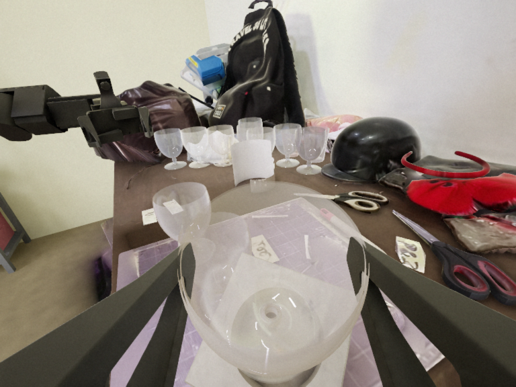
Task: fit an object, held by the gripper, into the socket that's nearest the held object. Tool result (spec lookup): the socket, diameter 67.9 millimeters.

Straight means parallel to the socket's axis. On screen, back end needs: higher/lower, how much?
Lower, 9°
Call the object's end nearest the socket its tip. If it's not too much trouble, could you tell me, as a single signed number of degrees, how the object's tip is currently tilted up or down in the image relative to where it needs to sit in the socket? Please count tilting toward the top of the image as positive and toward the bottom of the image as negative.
-9°
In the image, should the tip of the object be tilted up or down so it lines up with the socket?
up
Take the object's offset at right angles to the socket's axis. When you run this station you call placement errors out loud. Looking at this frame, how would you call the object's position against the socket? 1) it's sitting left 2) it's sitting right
1
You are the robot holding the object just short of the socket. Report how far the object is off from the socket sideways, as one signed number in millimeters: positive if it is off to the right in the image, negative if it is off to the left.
-3 mm
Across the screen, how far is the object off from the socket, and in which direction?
3 mm to the left
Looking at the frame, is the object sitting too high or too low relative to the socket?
Too high
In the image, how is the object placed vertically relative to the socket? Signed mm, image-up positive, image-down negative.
+7 mm
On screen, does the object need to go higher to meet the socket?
No
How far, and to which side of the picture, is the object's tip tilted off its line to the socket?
5° to the left
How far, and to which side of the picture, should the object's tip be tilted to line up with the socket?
5° to the right
